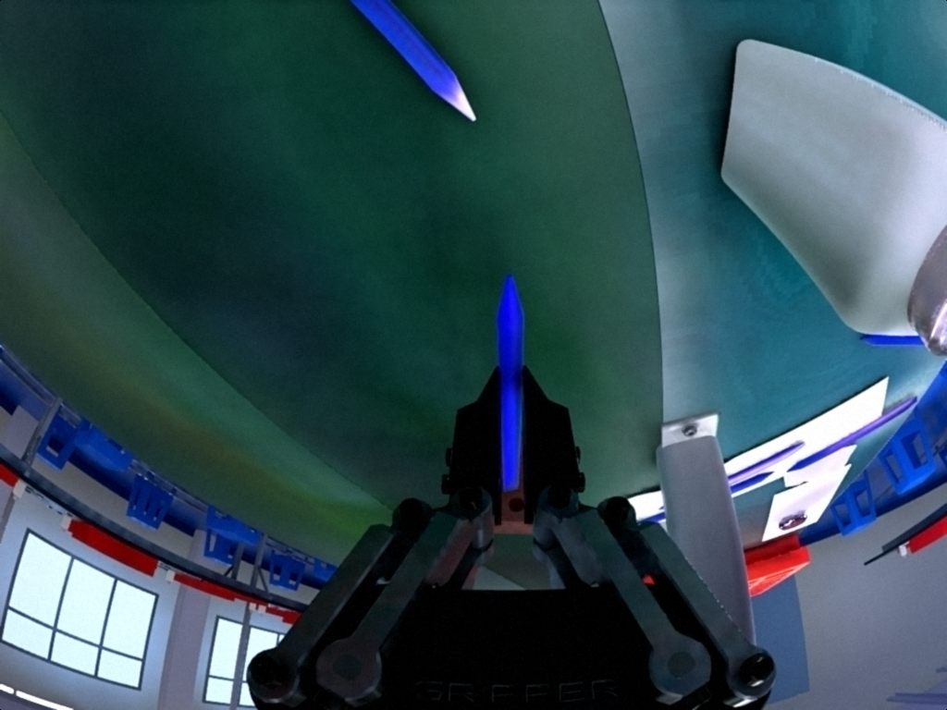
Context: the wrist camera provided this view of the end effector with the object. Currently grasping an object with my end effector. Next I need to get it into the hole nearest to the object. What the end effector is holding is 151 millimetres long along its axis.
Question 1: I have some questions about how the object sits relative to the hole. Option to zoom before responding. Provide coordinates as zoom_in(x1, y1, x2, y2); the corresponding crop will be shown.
zoom_in(450, 460, 550, 560)
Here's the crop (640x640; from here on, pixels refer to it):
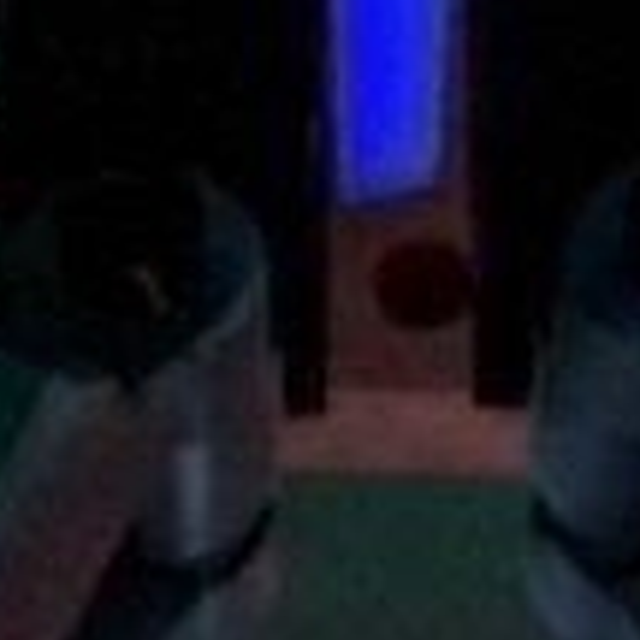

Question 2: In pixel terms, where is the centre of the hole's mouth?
(424, 284)

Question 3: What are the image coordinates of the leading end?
(387, 190)

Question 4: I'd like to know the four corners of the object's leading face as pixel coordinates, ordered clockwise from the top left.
(340, 195), (430, 173), (434, 185), (344, 207)

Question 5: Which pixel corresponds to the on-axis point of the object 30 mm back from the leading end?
(388, 49)

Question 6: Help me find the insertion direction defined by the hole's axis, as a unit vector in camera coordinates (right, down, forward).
[-0.04, 0.66, 0.75]

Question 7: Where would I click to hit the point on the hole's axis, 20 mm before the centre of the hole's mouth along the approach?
(454, 201)

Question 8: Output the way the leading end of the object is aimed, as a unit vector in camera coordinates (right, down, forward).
[0.08, 0.66, 0.75]

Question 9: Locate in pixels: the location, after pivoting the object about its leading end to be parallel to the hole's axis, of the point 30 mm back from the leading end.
(431, 47)

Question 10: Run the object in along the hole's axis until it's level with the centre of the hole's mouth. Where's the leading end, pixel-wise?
(378, 219)

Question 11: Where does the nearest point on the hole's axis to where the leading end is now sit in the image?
(434, 257)

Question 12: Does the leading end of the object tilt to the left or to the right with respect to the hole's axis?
Right

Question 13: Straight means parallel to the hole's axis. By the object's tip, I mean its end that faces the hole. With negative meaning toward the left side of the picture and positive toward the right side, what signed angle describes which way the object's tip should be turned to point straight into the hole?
-6°

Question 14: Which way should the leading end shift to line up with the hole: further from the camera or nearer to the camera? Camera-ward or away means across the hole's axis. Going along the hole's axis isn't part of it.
Nearer
